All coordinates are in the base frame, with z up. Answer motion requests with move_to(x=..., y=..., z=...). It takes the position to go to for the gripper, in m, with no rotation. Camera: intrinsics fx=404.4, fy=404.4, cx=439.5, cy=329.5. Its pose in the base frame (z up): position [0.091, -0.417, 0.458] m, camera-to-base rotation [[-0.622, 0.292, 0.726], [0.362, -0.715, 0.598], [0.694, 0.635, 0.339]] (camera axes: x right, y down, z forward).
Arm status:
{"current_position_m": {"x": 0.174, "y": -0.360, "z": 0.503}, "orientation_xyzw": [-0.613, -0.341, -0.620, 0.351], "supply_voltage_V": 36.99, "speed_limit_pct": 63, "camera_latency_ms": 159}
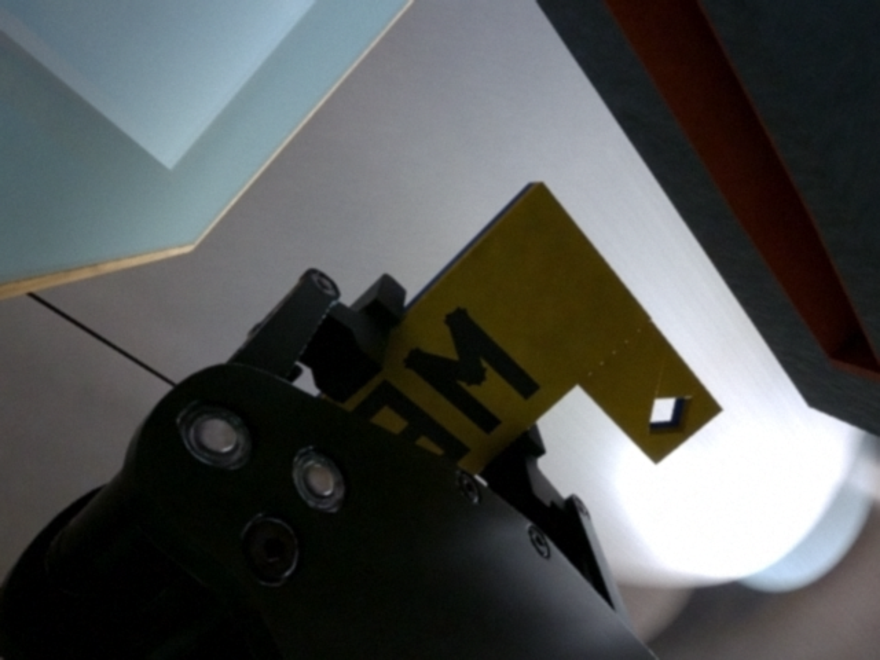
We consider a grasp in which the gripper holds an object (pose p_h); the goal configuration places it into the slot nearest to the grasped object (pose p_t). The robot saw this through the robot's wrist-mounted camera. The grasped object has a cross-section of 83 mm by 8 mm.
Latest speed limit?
63%

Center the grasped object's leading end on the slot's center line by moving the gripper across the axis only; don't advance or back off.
move_to(x=0.153, y=-0.380, z=0.484)

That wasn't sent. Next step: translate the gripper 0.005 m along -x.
move_to(x=0.169, y=-0.360, z=0.503)
